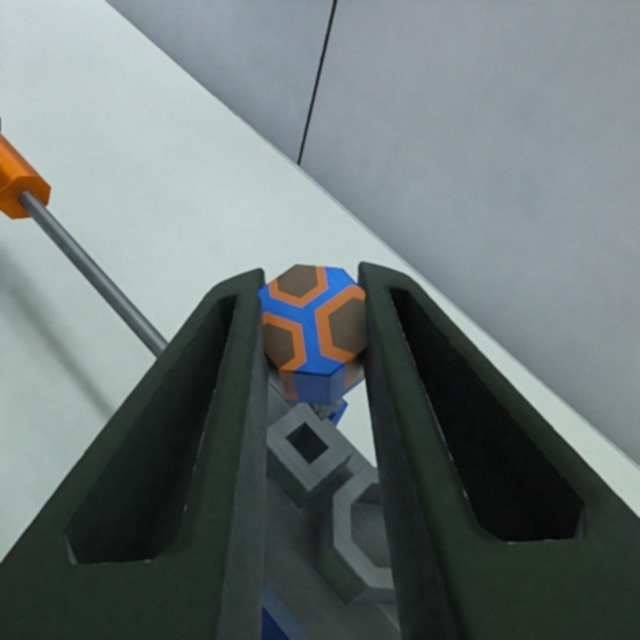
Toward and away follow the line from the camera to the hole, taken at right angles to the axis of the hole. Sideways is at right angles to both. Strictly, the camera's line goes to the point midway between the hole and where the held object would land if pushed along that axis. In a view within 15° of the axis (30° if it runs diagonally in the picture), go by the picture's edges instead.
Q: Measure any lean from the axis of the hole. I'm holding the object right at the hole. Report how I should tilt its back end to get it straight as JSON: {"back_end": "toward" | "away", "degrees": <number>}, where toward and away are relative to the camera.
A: {"back_end": "away", "degrees": 18.8}

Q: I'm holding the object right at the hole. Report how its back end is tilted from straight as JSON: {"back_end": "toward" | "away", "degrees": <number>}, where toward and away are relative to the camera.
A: {"back_end": "toward", "degrees": 18.8}

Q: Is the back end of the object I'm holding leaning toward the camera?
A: Yes.

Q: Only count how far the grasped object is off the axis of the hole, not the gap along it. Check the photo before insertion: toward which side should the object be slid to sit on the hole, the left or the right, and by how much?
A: The right, 1.5 mm

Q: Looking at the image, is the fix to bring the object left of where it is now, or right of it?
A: The fix is to bring it right.

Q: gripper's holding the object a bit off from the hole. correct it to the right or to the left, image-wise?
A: to the right

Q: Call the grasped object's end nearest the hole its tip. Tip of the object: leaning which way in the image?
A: Right

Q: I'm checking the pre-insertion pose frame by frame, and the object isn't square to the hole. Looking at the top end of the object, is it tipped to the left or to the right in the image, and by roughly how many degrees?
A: To the left, about 7.4°

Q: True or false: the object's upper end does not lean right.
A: true

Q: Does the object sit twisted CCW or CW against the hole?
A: It sits twisted 4.9° CW.

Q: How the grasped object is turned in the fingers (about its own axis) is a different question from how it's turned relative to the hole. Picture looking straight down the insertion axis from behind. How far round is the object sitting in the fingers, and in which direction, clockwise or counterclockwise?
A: 34.8° counterclockwise

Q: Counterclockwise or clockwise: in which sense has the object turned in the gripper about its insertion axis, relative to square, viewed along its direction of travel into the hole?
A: Counterclockwise

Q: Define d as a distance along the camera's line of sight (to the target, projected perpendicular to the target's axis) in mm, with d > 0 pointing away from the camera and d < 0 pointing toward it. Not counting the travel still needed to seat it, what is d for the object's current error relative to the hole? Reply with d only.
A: -0.9

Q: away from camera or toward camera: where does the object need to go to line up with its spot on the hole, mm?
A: away from camera, 0.9 mm

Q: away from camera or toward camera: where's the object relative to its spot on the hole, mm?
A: toward camera, 0.9 mm
